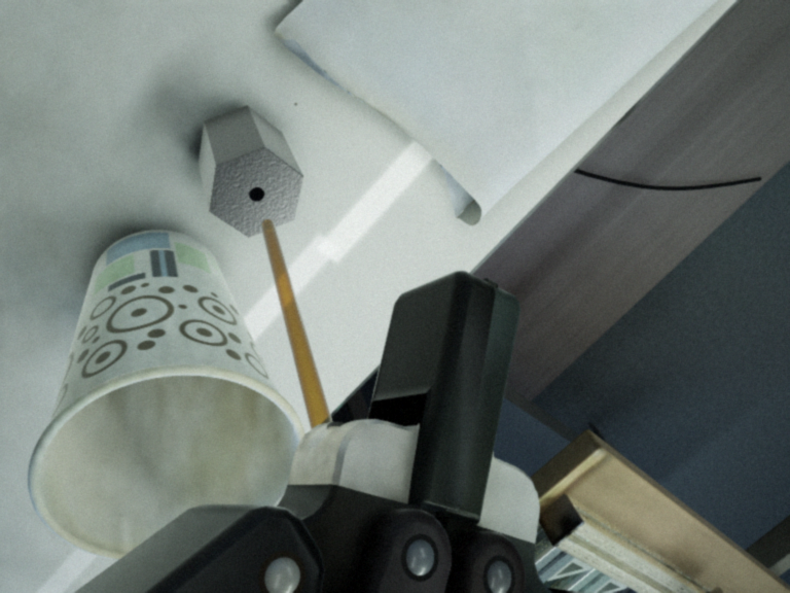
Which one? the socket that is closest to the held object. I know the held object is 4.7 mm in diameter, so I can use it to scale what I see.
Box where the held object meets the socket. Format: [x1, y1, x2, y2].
[190, 150, 310, 270]
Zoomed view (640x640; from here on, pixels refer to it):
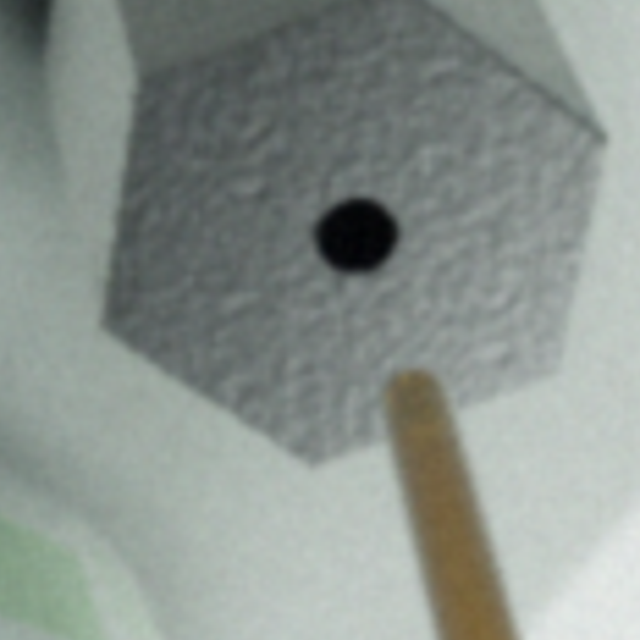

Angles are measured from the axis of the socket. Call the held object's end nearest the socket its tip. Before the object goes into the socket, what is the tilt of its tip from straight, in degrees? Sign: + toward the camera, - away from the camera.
-7°

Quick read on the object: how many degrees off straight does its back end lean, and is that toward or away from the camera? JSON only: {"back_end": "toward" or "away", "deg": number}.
{"back_end": "toward", "deg": 7}

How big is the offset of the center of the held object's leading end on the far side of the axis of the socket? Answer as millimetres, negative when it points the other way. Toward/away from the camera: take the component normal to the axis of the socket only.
-2.7

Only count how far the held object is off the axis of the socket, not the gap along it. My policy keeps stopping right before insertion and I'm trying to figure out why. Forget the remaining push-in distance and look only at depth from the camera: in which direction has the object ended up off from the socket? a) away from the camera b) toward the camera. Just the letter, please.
b

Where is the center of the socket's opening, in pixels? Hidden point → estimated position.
[357, 236]

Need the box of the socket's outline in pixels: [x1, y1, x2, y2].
[315, 198, 398, 273]

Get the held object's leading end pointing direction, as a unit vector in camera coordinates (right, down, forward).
[-0.26, -0.46, 0.85]

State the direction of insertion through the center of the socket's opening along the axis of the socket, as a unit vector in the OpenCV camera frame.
[-0.31, -0.55, 0.78]

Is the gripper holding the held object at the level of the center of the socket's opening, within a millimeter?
No

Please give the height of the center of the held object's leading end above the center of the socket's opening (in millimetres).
29.1

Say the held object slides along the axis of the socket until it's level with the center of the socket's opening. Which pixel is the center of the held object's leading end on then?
[345, 203]

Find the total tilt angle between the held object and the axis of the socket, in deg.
7
